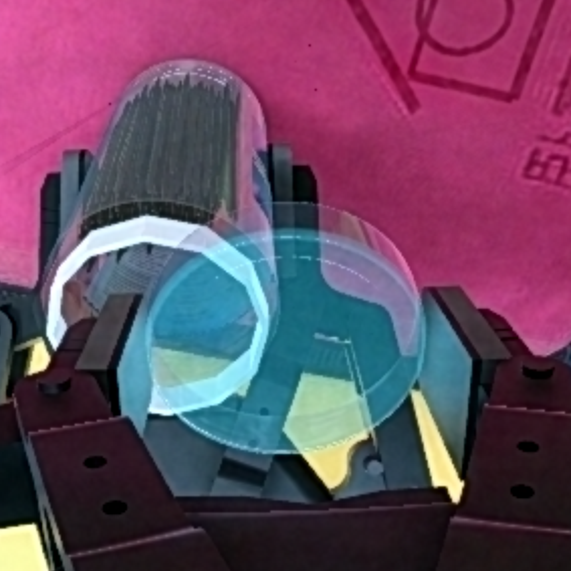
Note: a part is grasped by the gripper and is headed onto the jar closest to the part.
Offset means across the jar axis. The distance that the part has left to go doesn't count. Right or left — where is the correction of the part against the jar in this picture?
Left
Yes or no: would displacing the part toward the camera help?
No
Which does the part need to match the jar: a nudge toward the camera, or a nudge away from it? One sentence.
It needs a nudge away from the camera.
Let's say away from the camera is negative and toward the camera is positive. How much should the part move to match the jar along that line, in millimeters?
-9.6 mm
